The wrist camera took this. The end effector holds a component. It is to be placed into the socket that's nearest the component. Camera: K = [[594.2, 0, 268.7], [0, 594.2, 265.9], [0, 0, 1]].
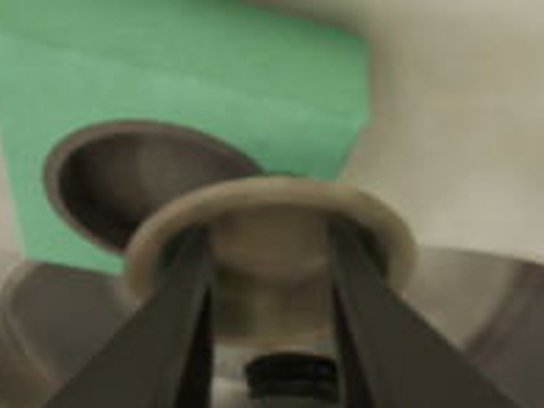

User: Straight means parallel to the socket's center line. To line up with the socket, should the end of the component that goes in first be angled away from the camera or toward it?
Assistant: toward
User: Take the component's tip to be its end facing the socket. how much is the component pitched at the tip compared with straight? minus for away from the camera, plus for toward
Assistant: -5°
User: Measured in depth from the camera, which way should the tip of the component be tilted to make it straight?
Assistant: Toward the camera
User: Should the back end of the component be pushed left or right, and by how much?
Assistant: Left, 6°
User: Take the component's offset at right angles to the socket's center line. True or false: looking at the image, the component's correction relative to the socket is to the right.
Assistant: False
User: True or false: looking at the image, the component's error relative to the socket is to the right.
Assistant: True
